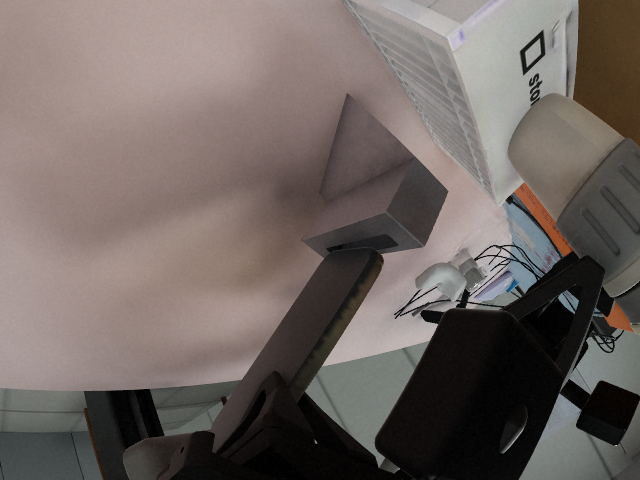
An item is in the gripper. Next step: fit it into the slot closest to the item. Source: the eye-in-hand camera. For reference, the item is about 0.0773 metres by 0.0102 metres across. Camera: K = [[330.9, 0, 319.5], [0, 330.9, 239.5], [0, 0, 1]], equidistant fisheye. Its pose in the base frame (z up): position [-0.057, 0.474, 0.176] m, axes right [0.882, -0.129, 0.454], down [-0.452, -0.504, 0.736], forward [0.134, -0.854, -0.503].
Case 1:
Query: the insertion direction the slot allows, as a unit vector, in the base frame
[0.85, 0.04, -0.53]
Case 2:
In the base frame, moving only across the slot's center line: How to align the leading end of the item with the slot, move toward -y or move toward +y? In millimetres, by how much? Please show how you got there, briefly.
Move to the right ≈ -0.5 mm, along [0.52, -0.27, 0.81]
Move away from the viewer ≈ -0.6 mm, along [-0.11, -0.96, -0.25]
y: -0.5 × -0.27 + -0.6 × -0.96 = 0.7 mm
=> +y, 0.7 mm
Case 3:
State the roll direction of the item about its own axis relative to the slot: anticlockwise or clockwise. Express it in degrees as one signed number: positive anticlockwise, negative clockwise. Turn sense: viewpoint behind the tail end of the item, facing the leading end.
2
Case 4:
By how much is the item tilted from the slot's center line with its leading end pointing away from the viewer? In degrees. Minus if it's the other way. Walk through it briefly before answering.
If it were straight, the item would be seen about 68° from end-on
It's seen about 73° from end-on
Its tail end leans 73 - 68 = 5° away from the viewer, so its leading end points toward the viewer
=> -5
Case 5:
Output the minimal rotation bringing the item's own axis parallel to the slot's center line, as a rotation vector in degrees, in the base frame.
[-2, 4, -3]
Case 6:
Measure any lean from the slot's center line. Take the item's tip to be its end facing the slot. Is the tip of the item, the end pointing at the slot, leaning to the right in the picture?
Yes
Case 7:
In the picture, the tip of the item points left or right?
right
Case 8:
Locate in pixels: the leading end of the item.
(355, 251)
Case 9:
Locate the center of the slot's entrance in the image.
(357, 247)
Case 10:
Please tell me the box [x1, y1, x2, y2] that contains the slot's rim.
[325, 233, 400, 257]
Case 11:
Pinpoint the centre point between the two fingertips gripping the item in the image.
(278, 382)
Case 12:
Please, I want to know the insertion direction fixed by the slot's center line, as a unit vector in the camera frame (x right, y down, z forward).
[0.50, -0.79, 0.35]
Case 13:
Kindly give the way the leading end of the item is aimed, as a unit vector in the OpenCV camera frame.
[0.54, -0.80, 0.27]
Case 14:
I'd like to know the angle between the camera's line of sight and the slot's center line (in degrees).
67 degrees
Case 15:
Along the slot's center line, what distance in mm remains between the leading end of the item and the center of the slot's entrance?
3.1 mm
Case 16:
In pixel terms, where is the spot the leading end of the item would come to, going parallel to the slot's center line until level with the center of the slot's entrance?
(357, 248)
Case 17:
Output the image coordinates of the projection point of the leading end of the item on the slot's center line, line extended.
(355, 251)
